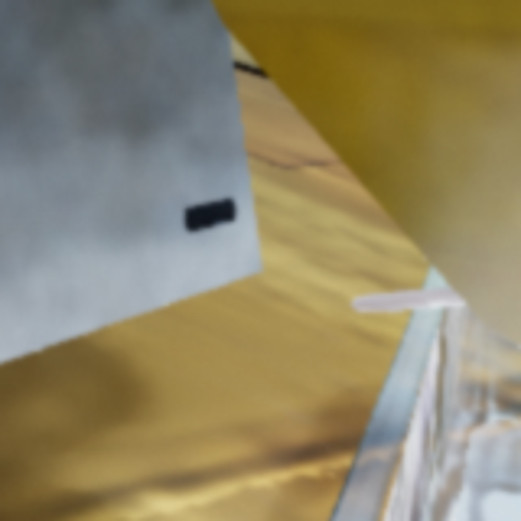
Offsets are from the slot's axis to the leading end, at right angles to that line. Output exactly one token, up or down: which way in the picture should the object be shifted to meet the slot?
up

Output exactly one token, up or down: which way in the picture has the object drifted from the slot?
down

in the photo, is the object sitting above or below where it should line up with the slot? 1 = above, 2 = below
2

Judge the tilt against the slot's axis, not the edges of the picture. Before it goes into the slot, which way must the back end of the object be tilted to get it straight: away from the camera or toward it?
The back end must be tilted 5° away from the camera.

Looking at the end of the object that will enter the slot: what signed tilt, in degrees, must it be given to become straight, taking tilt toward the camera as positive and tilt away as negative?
5°

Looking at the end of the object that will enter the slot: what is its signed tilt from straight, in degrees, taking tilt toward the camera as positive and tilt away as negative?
-5°

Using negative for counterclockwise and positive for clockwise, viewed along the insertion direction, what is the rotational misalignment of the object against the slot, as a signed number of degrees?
+13°

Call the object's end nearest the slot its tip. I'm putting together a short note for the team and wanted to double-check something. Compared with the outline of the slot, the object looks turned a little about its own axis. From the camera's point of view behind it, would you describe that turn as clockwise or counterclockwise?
Clockwise

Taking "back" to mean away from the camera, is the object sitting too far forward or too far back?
too far forward
